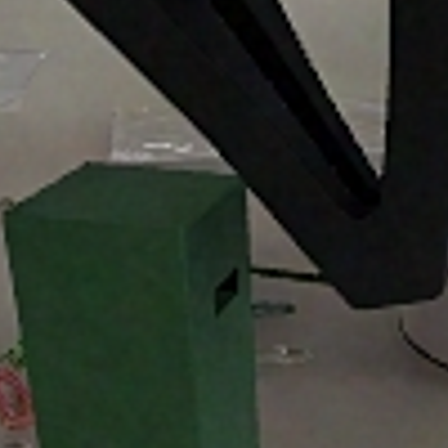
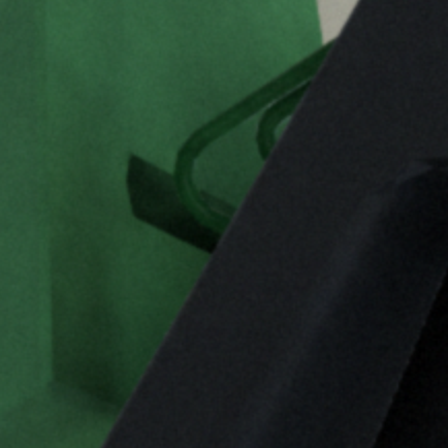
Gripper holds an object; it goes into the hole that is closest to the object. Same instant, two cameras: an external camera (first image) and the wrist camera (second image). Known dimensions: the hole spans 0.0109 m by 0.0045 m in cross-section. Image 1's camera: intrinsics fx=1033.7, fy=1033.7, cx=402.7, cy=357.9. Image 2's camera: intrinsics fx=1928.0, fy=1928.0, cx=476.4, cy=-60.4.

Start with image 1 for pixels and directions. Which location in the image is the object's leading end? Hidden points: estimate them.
(248, 270)
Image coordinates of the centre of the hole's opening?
(227, 291)
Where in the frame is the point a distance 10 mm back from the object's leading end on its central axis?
(310, 278)
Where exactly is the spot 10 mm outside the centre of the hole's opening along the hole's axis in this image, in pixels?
(289, 298)
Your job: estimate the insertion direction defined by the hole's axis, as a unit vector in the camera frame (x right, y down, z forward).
[-0.98, -0.11, 0.17]
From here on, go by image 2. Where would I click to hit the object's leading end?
(190, 211)
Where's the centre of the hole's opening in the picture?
(196, 216)
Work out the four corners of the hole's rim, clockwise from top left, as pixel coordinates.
(124, 150), (259, 219), (266, 281), (127, 213)
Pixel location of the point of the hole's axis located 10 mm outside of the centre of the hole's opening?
(323, 131)
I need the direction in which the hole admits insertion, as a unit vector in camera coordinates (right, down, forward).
[-0.76, 0.53, 0.38]
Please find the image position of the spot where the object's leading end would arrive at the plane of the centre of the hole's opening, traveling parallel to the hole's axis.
(158, 233)
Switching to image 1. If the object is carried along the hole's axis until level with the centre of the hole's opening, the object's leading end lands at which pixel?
(233, 268)
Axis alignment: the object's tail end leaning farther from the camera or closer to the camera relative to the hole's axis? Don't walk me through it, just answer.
closer
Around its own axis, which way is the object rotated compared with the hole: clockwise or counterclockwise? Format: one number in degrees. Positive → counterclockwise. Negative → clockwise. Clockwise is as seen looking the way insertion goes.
-27
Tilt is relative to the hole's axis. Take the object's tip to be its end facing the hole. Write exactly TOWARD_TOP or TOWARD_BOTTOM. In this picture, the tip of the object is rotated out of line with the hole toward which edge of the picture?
TOWARD_TOP
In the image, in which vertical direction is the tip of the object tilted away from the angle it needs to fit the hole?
Up
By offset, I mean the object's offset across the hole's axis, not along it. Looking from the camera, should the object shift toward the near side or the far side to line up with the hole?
Near side
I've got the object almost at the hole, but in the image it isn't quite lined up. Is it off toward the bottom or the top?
top
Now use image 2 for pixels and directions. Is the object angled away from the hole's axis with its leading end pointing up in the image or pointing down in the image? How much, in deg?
up, 1°
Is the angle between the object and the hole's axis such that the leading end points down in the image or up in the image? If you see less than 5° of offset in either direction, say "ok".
ok
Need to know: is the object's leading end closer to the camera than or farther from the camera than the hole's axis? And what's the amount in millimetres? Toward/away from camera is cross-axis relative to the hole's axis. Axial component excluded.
closer, 4 mm
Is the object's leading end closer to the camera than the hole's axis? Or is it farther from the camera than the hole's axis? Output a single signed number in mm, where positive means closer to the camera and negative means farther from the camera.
4
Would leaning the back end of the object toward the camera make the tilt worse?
No
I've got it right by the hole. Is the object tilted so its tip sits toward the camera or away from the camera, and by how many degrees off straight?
Tip toward the camera, 2°
